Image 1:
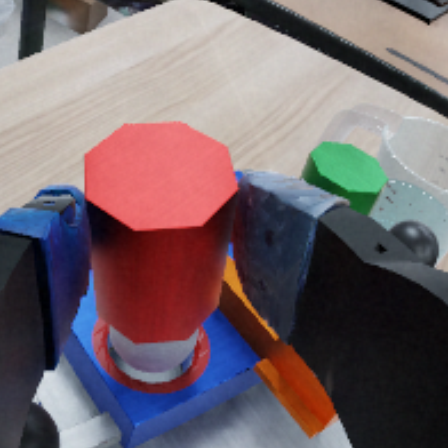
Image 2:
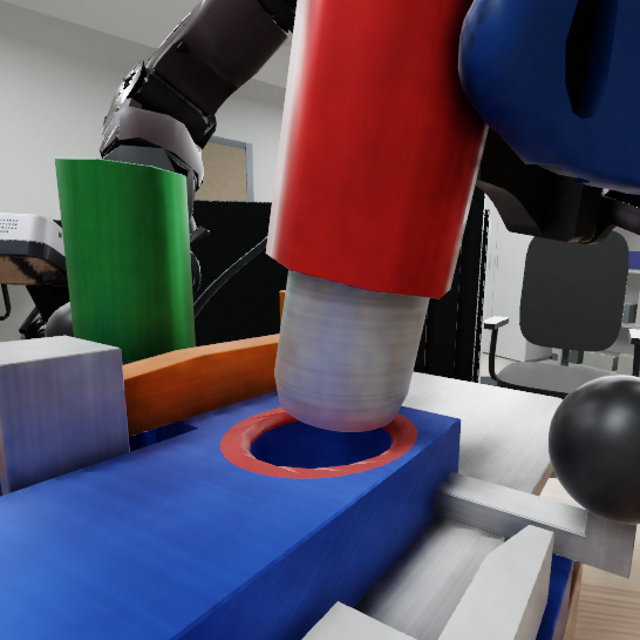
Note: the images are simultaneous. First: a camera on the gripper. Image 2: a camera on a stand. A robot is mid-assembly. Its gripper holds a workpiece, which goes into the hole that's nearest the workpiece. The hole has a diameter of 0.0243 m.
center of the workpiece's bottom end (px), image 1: (153, 339)
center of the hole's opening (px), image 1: (151, 342)
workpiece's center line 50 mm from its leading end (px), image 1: (158, 218)
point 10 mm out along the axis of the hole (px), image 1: (158, 321)
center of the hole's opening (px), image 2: (324, 432)
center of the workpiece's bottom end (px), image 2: (339, 404)
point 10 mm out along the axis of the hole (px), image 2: (324, 377)
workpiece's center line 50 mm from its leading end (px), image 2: (395, 99)
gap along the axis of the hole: 5.0 mm
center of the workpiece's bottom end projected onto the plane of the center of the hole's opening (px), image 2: (339, 430)
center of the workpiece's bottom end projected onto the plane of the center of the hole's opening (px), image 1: (150, 349)
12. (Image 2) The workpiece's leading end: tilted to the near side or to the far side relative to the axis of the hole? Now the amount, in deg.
far side, 6.8 degrees
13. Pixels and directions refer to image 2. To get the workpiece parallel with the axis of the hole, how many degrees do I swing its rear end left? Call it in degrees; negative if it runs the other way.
8.9
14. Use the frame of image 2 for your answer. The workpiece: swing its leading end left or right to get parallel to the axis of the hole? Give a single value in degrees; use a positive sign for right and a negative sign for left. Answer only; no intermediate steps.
8.9
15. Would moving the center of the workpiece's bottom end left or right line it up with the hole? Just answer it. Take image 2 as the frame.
left
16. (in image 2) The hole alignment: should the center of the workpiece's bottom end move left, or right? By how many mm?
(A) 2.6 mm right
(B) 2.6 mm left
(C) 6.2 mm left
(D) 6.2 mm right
B
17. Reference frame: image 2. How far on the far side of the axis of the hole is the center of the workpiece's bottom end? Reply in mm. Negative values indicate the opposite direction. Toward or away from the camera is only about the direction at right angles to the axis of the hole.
0.3
